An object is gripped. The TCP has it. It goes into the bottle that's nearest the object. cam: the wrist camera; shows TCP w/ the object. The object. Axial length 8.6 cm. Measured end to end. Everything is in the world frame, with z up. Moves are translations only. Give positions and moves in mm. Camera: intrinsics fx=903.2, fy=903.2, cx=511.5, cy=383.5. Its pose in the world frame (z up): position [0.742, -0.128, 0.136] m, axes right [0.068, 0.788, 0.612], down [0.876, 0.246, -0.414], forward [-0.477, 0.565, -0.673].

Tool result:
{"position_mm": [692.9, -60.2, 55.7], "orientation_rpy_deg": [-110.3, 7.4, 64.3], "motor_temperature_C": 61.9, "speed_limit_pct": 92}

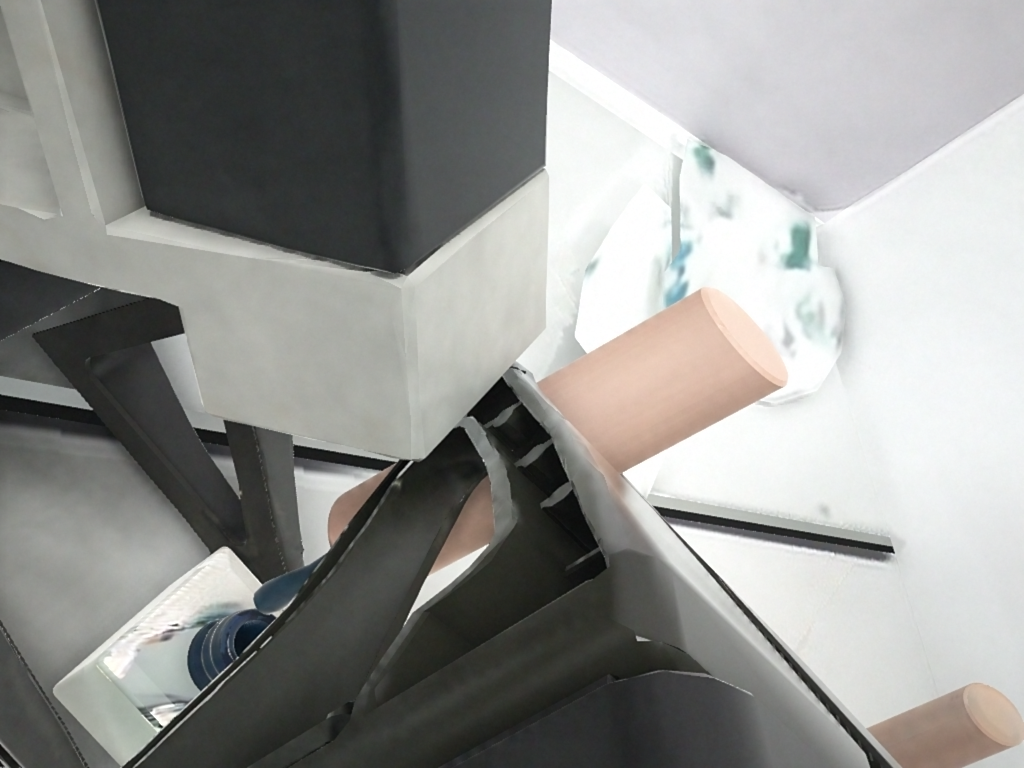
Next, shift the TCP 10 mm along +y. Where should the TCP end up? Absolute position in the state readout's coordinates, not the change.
[692.9, -50.2, 55.7]
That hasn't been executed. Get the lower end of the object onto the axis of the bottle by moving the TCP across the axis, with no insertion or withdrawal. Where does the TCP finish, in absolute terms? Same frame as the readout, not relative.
[696.3, -55.8, 55.7]
